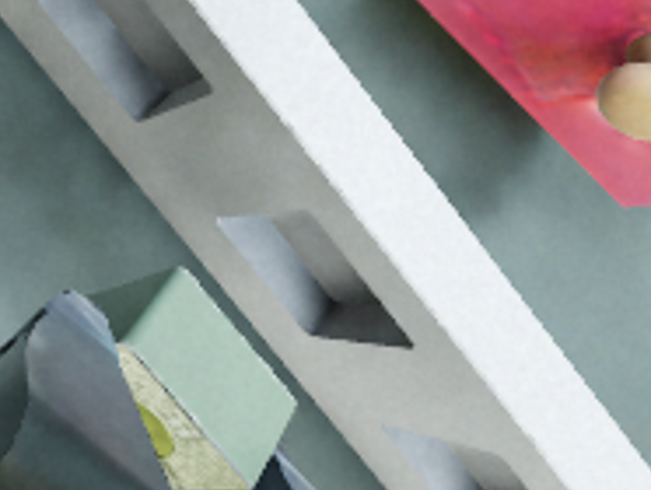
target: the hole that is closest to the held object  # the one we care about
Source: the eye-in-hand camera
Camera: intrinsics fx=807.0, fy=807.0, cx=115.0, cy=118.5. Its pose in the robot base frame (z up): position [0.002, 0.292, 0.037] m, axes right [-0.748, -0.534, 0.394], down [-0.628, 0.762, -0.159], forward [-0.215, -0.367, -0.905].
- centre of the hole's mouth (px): (307, 279)
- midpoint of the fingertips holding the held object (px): (161, 373)
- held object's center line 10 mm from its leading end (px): (160, 382)
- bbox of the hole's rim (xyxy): [213, 209, 419, 350]
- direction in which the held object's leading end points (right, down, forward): [0.55, -0.55, 0.63]
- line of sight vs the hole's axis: 65°
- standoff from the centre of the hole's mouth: 34.7 mm
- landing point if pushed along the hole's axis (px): (281, 235)
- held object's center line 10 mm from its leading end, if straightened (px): (153, 382)
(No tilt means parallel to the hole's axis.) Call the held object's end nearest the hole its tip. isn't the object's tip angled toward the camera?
no
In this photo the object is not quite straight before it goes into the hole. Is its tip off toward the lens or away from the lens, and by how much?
Away from the lens, 14°
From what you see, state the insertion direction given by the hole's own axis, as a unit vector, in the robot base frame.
[-0.21, -0.98, 0.00]
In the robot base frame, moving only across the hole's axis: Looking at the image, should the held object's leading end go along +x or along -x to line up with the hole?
-x
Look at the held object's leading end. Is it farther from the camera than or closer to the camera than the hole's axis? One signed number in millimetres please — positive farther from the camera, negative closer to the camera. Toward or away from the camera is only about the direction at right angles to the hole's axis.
-8.9
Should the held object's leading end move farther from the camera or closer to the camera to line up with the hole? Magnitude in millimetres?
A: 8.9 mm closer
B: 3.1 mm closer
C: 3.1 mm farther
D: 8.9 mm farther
D
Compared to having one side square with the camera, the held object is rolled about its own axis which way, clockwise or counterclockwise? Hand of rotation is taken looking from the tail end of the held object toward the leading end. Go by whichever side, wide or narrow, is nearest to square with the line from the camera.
clockwise
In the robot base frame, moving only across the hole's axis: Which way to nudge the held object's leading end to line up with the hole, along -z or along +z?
-z
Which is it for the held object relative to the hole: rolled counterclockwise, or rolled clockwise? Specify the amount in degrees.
1° counterclockwise
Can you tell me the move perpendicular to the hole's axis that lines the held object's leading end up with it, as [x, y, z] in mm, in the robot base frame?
[-13.3, 2.8, -3.3]
